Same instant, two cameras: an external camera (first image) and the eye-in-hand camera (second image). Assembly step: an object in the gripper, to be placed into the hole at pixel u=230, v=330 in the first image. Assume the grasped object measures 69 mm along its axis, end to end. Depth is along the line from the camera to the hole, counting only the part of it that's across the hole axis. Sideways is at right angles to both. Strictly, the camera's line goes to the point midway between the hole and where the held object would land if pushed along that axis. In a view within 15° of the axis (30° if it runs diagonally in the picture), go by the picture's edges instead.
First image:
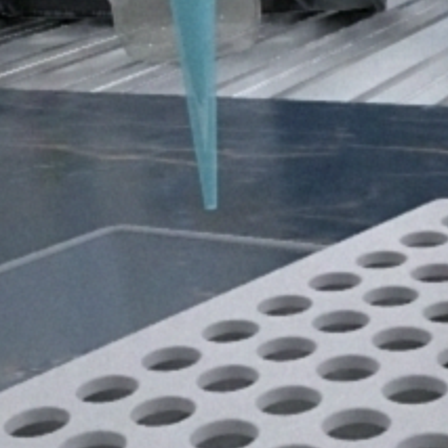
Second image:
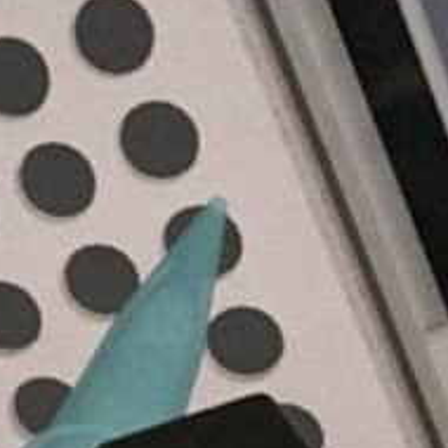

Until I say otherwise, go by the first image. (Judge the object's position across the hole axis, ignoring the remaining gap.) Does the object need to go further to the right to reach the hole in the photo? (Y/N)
Y
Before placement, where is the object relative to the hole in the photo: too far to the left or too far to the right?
It's too far to the left.
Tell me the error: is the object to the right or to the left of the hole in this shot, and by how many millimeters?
To the left, 0.7 millimeters
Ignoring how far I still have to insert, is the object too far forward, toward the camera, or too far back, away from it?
It's too far back.
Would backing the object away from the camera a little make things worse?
Yes
